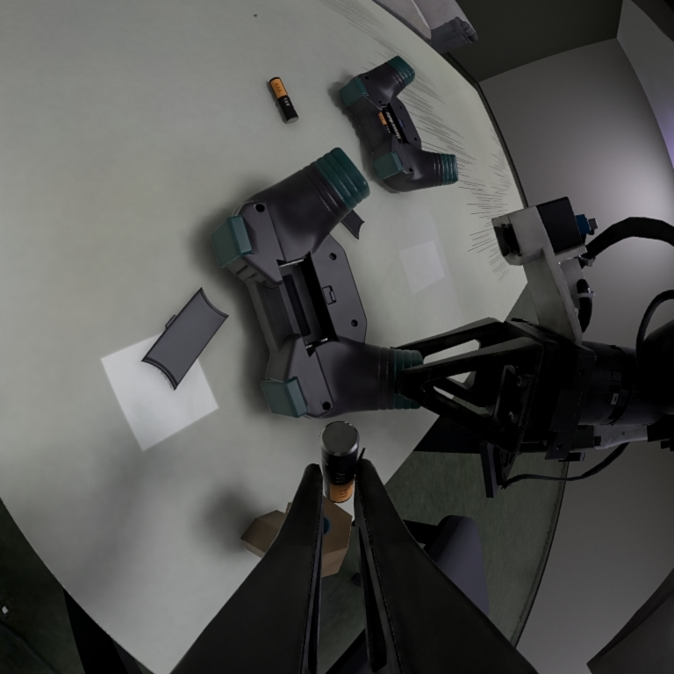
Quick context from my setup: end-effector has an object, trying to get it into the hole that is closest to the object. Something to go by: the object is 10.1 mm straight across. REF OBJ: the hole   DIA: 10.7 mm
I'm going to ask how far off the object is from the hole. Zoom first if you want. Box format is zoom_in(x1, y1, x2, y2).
zoom_in(230, 370, 440, 580)
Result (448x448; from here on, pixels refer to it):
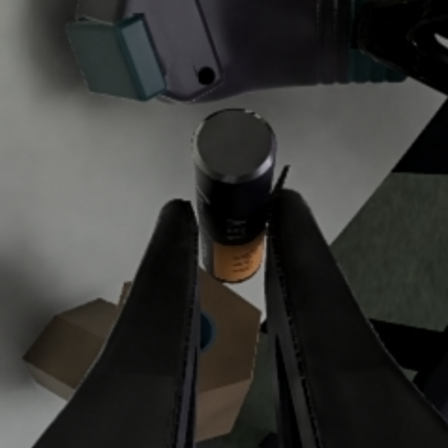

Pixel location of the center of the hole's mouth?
(185, 330)

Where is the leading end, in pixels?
(231, 258)

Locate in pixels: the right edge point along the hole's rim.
(211, 336)

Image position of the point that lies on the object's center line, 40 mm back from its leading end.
(234, 158)

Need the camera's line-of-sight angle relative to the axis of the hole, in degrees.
29 degrees

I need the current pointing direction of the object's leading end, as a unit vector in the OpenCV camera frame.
[0.00, 0.69, 0.72]

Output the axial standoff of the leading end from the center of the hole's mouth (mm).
31.0 mm

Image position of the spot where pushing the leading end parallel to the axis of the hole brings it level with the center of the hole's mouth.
(209, 341)

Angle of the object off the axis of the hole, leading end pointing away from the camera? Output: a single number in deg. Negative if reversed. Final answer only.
18

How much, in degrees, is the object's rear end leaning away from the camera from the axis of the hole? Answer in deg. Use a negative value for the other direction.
-18

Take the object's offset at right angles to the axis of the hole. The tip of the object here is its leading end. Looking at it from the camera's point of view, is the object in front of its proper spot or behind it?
front

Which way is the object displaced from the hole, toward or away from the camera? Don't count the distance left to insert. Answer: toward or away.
toward

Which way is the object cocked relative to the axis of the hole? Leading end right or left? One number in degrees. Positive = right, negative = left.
5

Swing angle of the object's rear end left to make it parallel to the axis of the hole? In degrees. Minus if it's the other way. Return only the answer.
-5

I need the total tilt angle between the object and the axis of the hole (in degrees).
18 degrees
